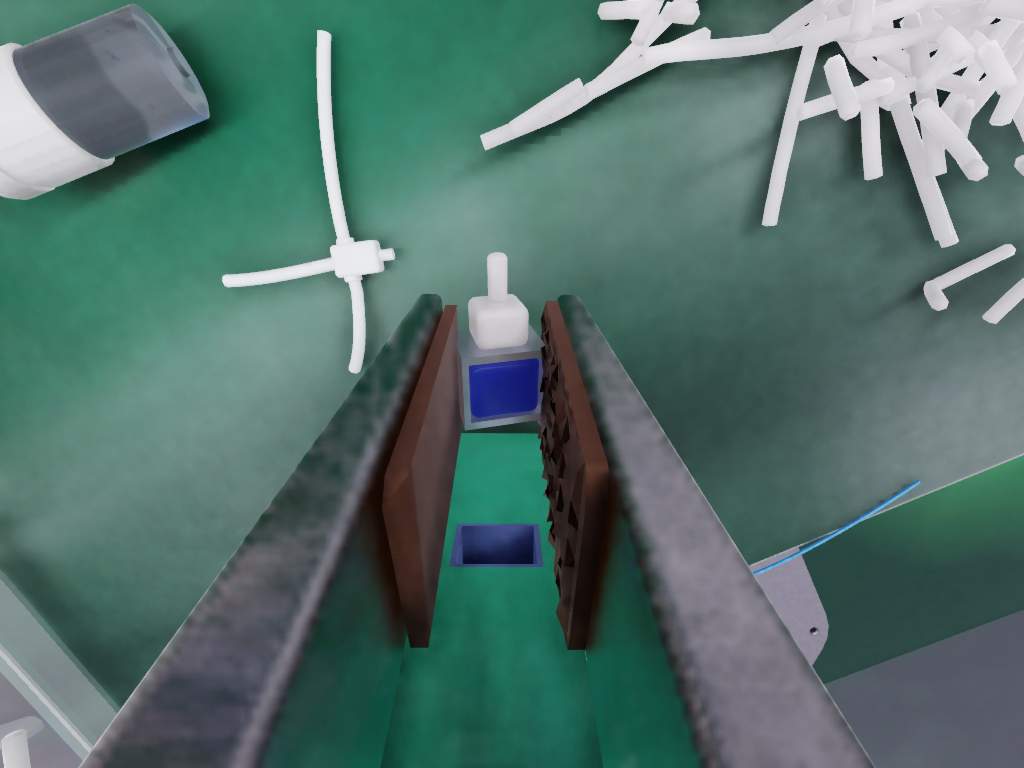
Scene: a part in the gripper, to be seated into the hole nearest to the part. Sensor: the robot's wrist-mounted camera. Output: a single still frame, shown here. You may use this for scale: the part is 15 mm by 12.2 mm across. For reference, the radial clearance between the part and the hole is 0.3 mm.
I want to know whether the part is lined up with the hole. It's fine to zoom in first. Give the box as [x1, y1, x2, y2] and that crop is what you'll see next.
[380, 150, 860, 630]
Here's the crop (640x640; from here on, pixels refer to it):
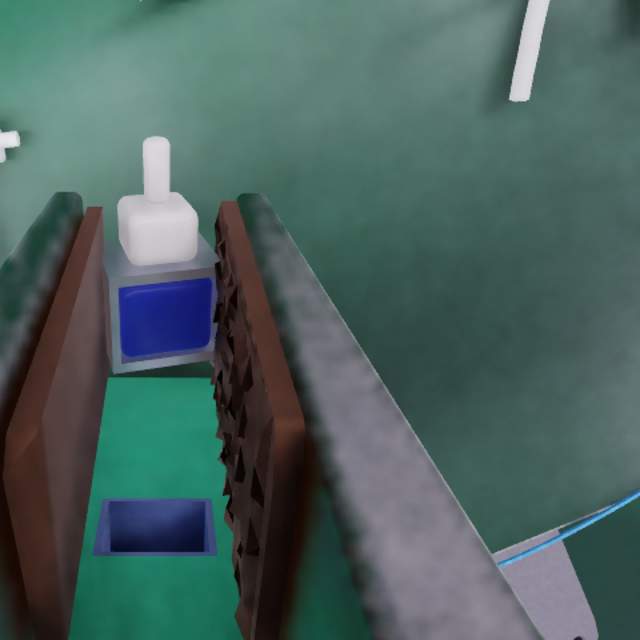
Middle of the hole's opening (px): (156, 524)
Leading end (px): (158, 343)
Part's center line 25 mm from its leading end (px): (156, 171)
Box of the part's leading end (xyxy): [99, 316, 221, 374]
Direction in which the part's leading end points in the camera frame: [-0.01, 0.88, 0.48]
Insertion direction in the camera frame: [-0.01, 0.96, 0.28]
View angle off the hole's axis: 55 deg
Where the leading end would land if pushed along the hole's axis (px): (158, 518)
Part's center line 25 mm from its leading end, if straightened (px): (157, 163)

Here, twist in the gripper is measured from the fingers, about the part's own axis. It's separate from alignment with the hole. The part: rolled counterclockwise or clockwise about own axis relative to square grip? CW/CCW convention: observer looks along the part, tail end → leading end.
Counterclockwise

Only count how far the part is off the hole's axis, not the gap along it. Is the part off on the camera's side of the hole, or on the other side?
the other side

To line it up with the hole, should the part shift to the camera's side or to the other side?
the camera's side

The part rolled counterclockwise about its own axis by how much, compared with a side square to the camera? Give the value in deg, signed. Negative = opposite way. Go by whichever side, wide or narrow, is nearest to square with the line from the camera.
13

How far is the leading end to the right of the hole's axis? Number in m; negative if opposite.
0.000

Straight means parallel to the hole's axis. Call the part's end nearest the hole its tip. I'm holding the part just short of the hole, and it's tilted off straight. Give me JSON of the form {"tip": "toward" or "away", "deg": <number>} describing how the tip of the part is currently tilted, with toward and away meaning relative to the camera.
{"tip": "away", "deg": 13}

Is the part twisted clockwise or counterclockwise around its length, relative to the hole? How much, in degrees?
Counterclockwise, 15 deg

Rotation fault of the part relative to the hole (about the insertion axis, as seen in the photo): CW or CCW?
CCW
